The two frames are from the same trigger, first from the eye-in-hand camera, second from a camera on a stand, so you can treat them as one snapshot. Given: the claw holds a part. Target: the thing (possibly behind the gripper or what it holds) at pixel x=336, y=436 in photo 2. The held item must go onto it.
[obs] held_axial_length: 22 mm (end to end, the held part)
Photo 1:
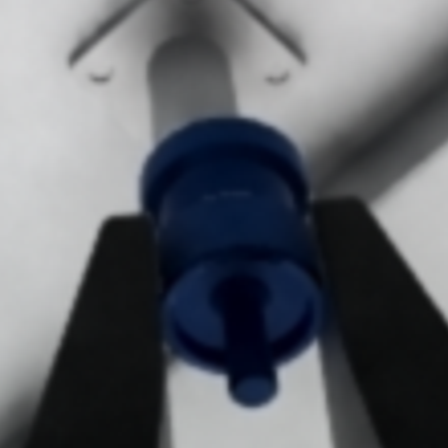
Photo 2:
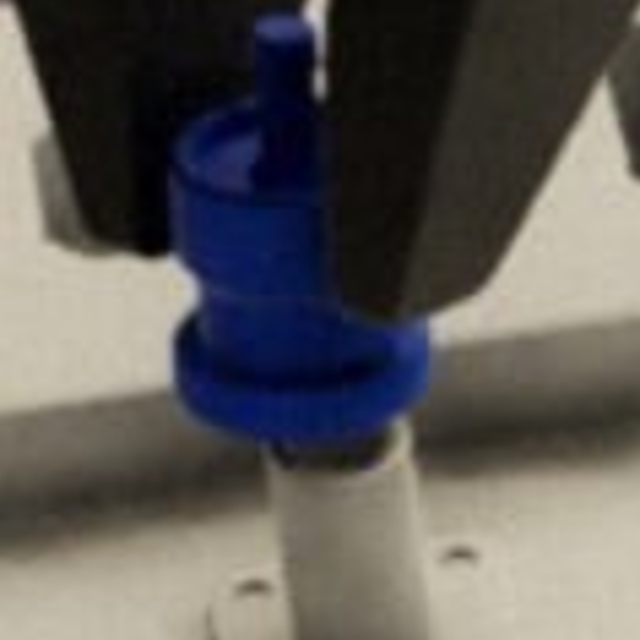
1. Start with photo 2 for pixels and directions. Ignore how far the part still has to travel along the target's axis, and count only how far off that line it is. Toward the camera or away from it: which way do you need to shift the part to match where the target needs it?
Toward
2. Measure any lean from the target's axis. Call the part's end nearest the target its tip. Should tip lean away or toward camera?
away
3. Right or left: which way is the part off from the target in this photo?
It's off to the left.
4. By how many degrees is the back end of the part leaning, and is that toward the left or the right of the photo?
4°, toward the right.
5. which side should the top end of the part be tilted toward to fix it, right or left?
left
